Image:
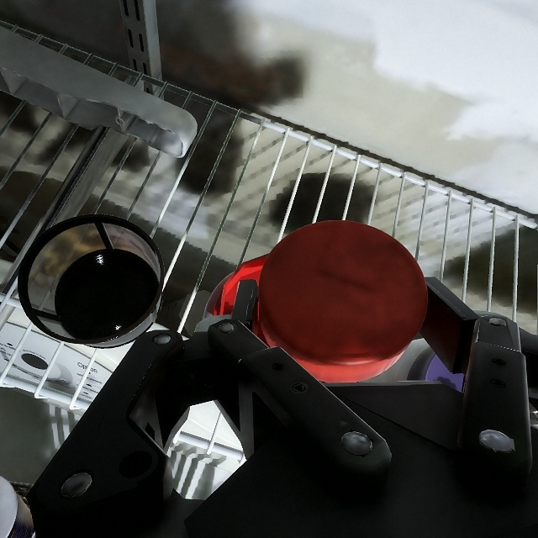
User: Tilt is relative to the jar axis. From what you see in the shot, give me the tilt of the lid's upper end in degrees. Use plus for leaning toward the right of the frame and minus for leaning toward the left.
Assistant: -11.8°
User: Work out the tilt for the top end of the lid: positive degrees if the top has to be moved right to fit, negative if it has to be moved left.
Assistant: +11.8°
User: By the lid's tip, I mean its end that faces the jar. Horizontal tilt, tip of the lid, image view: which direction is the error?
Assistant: Right
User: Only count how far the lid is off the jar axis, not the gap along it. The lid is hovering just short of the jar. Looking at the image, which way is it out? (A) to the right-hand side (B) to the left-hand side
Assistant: A
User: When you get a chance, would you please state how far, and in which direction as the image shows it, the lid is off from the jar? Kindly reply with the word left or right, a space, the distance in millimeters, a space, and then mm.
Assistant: right 17.9 mm
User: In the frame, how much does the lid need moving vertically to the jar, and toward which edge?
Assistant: 6.8 mm, toward the top edge
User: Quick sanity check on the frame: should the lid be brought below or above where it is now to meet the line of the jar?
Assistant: Above
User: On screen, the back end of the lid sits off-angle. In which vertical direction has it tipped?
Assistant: Up
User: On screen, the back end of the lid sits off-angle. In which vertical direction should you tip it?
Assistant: Down
